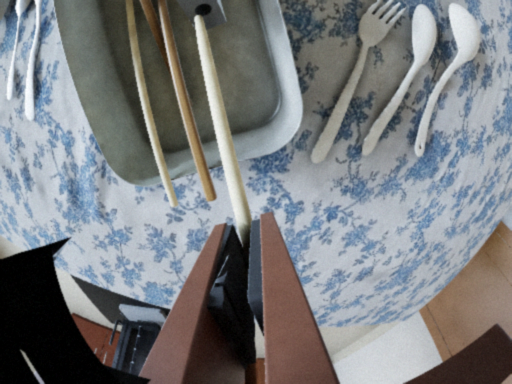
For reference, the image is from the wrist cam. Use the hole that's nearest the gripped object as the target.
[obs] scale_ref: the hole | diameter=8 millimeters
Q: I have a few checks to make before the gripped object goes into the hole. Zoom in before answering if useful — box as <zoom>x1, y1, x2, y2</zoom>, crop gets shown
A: <zoom>160, 0, 260, 100</zoom>
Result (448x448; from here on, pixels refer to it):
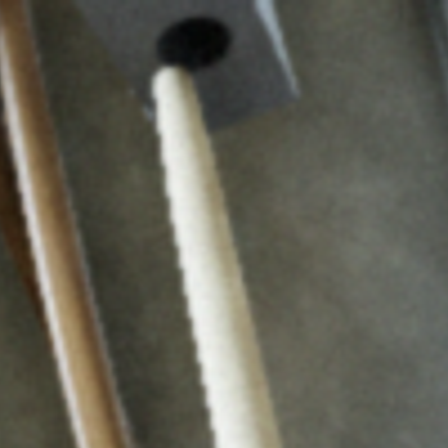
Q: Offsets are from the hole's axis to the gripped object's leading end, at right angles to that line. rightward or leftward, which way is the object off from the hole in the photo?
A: leftward
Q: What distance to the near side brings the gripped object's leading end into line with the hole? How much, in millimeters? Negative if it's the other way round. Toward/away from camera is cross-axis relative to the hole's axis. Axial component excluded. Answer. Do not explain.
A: 3
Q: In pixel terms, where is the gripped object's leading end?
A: (171, 76)
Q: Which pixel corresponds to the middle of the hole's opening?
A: (193, 44)
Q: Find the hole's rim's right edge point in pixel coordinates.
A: (231, 36)
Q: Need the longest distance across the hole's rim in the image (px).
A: 77 px
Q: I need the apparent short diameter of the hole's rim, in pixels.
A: 52 px
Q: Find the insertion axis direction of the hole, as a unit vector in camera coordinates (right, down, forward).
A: [-0.24, -0.97, 0.04]
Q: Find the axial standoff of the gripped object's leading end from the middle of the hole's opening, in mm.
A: 1 mm
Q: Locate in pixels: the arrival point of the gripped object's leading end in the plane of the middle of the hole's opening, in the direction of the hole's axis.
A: (170, 70)
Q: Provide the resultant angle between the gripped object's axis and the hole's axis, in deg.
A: 0°
